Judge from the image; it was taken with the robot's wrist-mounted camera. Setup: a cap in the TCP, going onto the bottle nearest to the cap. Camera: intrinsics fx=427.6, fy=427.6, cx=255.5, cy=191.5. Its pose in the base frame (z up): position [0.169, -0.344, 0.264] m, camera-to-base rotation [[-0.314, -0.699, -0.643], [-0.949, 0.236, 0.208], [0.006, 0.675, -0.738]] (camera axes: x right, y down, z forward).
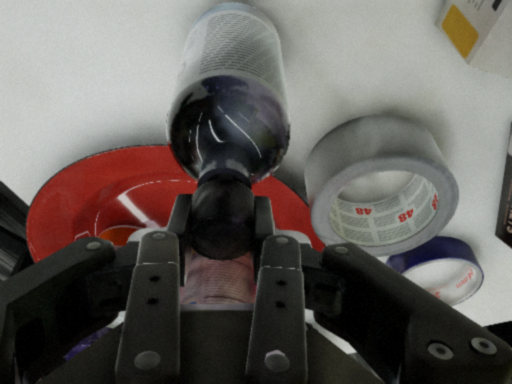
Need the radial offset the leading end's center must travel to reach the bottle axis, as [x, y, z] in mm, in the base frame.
[5.8, -2.4, 0.0]
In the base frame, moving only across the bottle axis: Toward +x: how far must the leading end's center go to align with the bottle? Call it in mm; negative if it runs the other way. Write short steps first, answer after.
Move to the right ≈ -0.2 mm, along [-0.41, -0.91, 0.00]
Move away from the viewer ≈ -6.2 mm, along [-0.91, 0.41, 0.00]
x: -0.2 × -0.41 + -6.2 × -0.91 = 5.7 mm
Final answer: +5.7
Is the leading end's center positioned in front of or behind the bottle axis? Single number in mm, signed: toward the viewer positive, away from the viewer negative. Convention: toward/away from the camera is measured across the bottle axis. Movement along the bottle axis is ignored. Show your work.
Leading end at [223, 203], bottle at [224, 188]
Gap along the axis ≈ 2.1 mm
Pushed straight on, it lands at [224, 199]
Its miss has a component of 11.0 px away from the viewer
Scale that way ≈ 1.76 px/mm
Offset = 11.0 / 1.76 = 6.2 mm
Final answer: -6.2
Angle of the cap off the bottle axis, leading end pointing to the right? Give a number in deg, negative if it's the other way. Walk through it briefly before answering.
Leading end at [223, 203]
20 mm back along its center line: [222, 238]
If it were straight, that would be at [221, 239]
The difference has a component of 1.1 px to the right
At about 2.63 px/mm, that's 1.1 / 2.63 = 0.4 mm
Its tail end leans asin(0.4 / 20) = 1° that way, so its leading end points to the left
Final answer: -1
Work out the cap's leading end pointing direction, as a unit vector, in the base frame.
[-0.01, 0.03, -1.00]
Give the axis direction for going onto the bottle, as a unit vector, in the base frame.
[0.00, 0.00, -1.00]
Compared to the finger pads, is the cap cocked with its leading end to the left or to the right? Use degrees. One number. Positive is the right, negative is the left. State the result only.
0
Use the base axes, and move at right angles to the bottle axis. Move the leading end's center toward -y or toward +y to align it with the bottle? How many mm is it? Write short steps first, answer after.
Move to the right ≈ -0.2 mm, along [-0.41, -0.91, 0.00]
Move away from the viewer ≈ -6.2 mm, along [-0.91, 0.41, 0.00]
y: -0.2 × -0.91 + -6.2 × 0.41 = -2.4 mm
Final answer: 2.4 mm -y
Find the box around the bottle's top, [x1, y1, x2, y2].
[197, 167, 251, 207]
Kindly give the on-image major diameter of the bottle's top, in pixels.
54
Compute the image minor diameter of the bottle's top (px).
40
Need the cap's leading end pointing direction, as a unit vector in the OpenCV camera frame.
[-0.03, -0.66, 0.75]
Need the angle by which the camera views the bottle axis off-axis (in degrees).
42
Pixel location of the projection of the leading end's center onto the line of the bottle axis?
[224, 192]
